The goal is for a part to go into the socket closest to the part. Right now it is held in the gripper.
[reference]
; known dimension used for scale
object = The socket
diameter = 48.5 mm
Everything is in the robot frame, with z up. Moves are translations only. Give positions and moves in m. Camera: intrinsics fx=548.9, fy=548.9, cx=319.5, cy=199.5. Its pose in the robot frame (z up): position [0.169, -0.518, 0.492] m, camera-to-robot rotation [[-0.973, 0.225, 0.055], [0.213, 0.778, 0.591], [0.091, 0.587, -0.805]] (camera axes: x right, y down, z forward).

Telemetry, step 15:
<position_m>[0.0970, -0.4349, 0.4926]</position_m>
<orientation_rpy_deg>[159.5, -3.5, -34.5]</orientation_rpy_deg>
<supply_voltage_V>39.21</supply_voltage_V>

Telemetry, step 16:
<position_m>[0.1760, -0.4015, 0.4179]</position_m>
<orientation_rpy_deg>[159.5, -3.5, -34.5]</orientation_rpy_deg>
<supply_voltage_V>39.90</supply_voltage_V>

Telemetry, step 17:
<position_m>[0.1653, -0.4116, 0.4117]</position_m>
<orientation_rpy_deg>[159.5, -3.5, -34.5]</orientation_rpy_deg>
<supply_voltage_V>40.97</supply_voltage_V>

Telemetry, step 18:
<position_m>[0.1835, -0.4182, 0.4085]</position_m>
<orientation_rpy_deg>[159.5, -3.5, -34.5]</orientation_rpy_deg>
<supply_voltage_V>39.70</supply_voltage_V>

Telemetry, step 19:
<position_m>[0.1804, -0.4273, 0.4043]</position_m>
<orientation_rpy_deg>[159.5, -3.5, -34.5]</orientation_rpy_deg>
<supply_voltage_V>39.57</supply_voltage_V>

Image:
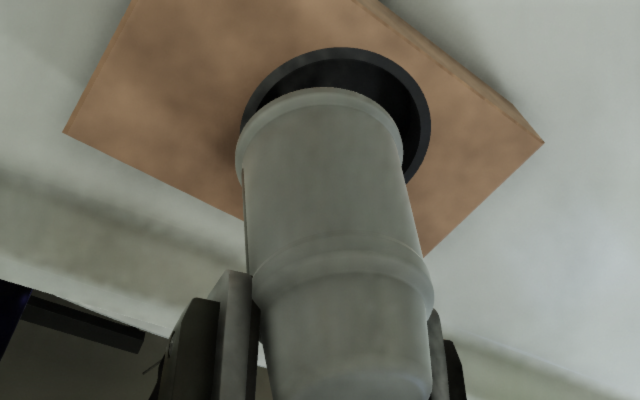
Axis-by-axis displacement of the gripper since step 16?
[0.0044, -0.0258, -0.0136]
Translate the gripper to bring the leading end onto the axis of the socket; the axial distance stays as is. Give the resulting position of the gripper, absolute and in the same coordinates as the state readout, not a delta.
[0.1748, -0.4264, 0.4043]
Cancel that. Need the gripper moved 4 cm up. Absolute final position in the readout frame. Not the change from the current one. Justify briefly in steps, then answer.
Now at [0.1804, -0.4273, 0.4043]
Move by [0.0000, 0.0000, 0.0400]
x: 0.1804 + 0.0000 = 0.1804
y: -0.4273 + 0.0000 = -0.4273
z: 0.4043 + 0.0400 = 0.4443
Final answer: [0.1804, -0.4273, 0.4443]
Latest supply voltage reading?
39.57 V
